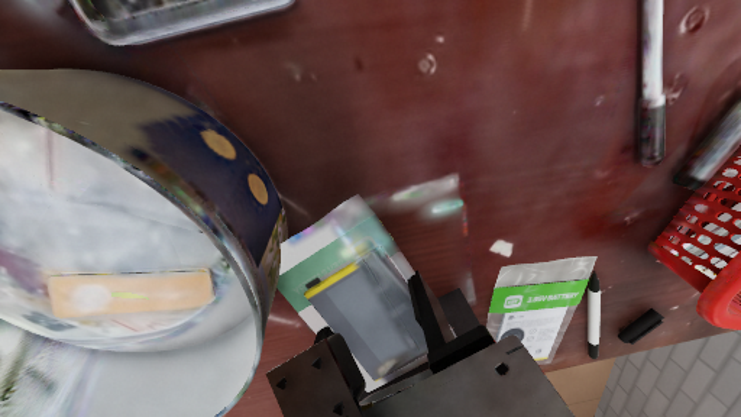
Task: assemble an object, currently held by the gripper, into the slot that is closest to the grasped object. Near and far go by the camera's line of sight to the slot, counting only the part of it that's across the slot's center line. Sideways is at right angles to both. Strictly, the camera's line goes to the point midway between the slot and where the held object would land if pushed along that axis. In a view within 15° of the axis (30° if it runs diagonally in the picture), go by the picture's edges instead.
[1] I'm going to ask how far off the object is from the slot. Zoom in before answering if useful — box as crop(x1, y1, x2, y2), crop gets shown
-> crop(270, 137, 550, 417)
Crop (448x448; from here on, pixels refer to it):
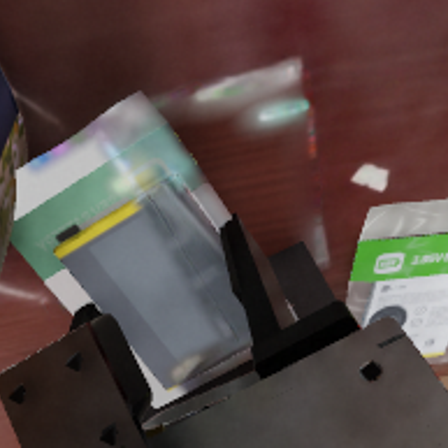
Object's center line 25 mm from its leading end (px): [200, 333]
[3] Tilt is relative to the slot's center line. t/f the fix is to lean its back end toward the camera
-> true
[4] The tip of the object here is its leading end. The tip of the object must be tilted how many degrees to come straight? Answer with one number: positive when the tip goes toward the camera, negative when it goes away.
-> -15°
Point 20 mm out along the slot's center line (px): [203, 370]
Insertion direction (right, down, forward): [0.47, 0.77, 0.43]
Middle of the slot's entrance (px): [221, 392]
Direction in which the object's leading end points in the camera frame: [0.57, 0.80, 0.19]
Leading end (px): [230, 371]
